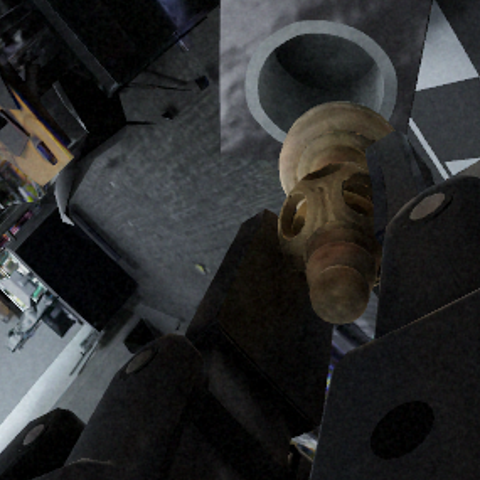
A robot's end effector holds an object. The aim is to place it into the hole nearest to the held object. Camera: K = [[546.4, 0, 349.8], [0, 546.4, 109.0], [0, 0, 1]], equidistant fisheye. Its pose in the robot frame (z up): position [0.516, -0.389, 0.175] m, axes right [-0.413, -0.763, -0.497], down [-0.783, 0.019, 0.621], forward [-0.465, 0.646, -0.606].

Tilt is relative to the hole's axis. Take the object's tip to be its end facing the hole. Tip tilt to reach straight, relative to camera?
20° toward the camera.
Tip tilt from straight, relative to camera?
20° away from the camera.
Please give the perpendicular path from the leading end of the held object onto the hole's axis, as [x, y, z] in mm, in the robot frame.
[10.6, 1.4, 0.9]
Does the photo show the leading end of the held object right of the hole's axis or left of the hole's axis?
Right
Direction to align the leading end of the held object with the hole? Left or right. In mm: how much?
6.7 mm left
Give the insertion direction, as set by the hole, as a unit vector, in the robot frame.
[0.00, 0.53, -0.85]
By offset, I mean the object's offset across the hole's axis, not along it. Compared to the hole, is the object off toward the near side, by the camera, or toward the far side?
Toward the far side, 8.4 mm.
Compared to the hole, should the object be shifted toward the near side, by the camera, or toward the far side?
Toward the near side, 8.4 mm.
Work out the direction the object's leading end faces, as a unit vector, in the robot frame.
[-0.30, 0.64, -0.71]
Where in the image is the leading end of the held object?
(341, 158)
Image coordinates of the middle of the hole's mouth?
(320, 91)
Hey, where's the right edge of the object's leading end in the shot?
(401, 163)
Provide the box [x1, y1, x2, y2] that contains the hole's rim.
[257, 33, 383, 142]
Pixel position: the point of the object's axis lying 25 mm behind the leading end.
(340, 194)
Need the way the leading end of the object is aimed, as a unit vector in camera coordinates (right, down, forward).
[-0.01, -0.20, 0.98]
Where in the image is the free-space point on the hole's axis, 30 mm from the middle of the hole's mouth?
(311, 159)
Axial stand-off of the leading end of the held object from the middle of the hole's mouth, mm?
17.3 mm
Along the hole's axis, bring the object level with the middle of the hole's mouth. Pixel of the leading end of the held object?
(343, 120)
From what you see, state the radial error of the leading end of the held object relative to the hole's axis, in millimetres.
10.7
